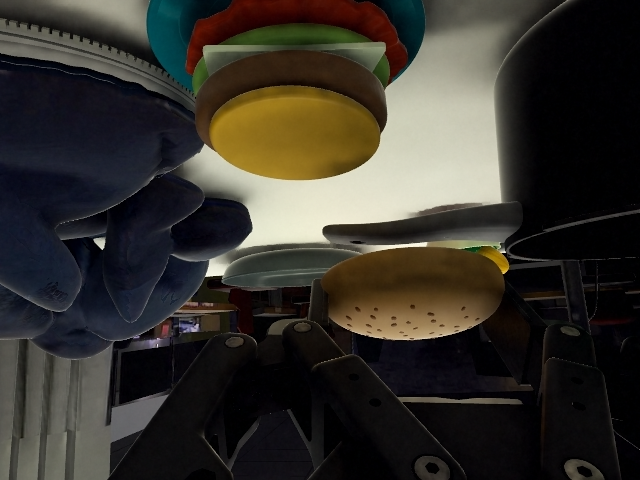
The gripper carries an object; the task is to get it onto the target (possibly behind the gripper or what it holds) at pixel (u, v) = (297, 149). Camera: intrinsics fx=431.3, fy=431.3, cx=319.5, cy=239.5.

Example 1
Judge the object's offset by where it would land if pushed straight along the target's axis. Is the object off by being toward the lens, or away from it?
Away from the lens, 22.8 mm.
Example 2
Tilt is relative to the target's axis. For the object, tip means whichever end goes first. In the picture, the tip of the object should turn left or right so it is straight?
left
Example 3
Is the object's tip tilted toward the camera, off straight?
No.
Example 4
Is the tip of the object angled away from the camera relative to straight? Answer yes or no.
yes
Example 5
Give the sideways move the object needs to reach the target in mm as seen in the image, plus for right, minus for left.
-37.0 mm
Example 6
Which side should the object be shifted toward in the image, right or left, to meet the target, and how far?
Left, 37.0 mm
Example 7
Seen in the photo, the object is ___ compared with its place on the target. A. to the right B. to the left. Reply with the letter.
A
